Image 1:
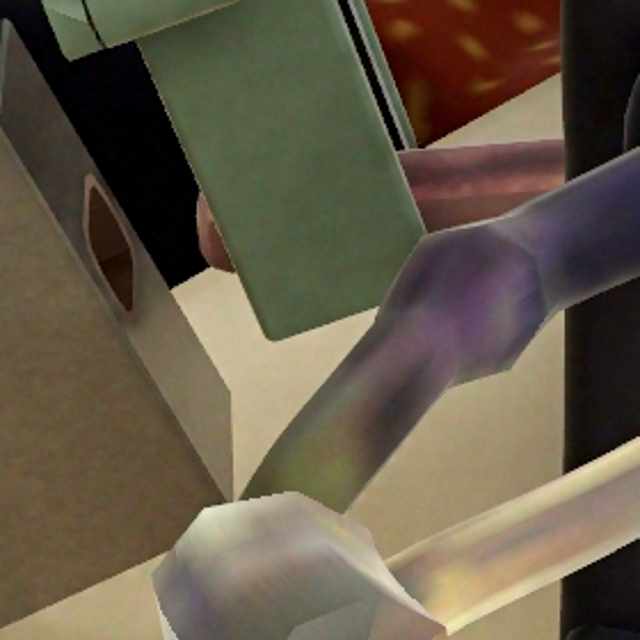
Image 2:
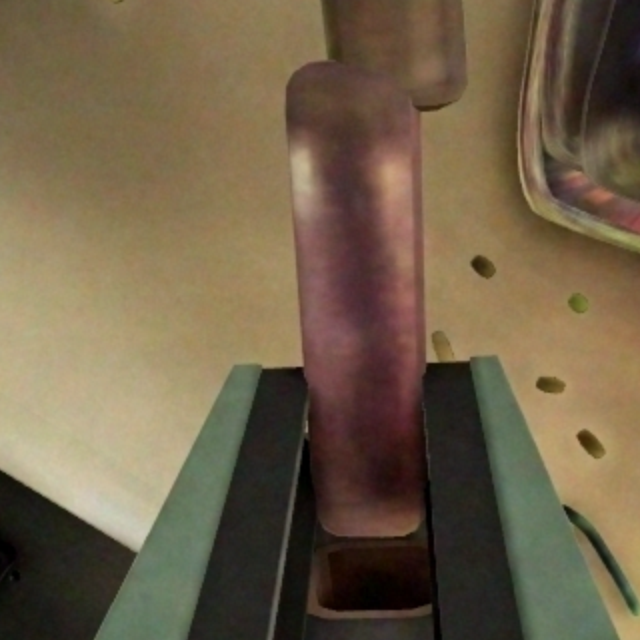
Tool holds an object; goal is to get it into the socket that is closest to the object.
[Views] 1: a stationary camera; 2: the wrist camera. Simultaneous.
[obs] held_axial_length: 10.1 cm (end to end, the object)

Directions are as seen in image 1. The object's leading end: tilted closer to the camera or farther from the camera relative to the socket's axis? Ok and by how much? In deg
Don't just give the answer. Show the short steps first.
If it were straight, the object would be seen about 79° from end-on
It's seen about 90° from end-on
Its back end leans 90 - 79 = 11° farther from the camera, so its leading end points closer to the camera
=> 11° closer
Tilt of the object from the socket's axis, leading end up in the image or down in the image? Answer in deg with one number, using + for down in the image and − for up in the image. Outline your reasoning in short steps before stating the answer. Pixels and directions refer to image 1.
Leading end at (196, 223)
30 mm back along its center line: (434, 201)
If it were straight, that would be at (410, 120)
The difference has a component of 83.8 px down in the image
At about 8.0 px/mm, that's 83.8 / 8.0 = 10.5 mm
Its back end leans asin(10.5 / 30) = 20° that way, so its leading end points up in the image
=> -20
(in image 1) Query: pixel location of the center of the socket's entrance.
(111, 248)
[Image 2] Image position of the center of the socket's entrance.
(378, 577)
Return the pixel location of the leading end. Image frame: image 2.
(376, 529)
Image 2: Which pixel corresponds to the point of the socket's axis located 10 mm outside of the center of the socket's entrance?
(376, 544)
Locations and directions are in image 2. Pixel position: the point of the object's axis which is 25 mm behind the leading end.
(368, 387)
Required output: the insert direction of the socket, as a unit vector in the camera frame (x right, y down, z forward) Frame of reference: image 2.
[0.00, 0.78, 0.62]
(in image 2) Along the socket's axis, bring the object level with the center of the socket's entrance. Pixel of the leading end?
(378, 566)
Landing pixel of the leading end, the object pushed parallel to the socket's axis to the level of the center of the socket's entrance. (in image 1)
(118, 261)
